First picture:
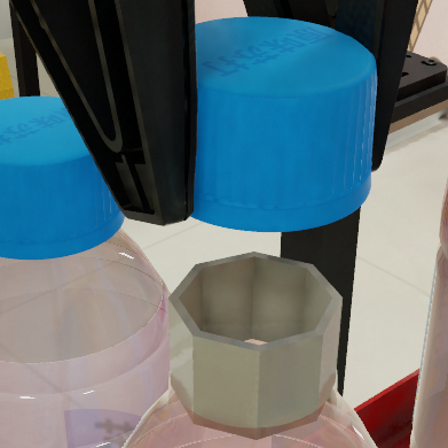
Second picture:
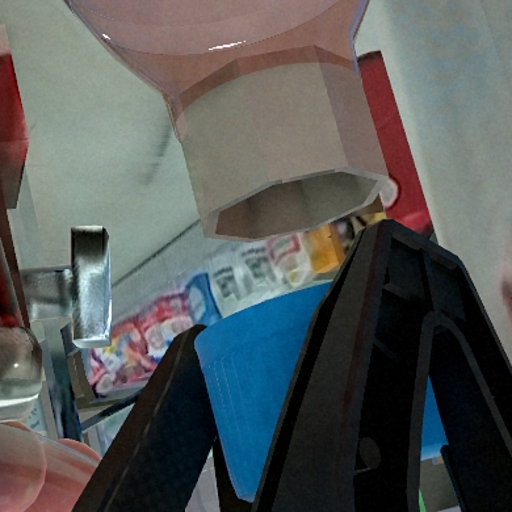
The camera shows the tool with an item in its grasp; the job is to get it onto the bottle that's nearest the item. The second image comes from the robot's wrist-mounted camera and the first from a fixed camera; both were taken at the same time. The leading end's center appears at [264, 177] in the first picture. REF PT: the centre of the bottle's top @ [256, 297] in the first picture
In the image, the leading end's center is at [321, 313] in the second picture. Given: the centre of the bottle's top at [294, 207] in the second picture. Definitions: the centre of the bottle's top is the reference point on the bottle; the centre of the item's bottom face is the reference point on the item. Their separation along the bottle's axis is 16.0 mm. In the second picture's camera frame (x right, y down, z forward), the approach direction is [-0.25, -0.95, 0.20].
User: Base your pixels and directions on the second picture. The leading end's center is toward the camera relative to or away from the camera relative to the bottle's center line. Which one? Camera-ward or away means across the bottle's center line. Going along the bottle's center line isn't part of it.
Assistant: toward
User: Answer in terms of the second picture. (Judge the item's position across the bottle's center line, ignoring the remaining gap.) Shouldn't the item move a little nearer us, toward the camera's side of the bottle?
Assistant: No
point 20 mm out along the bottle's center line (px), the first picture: [260, 178]
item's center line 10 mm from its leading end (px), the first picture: [266, 114]
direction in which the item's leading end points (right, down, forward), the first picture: [-0.09, 0.85, 0.52]
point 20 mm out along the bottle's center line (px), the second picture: [334, 353]
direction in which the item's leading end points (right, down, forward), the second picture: [-0.24, -0.95, 0.20]
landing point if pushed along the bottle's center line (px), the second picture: [288, 190]
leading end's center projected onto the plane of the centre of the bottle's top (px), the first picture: [261, 269]
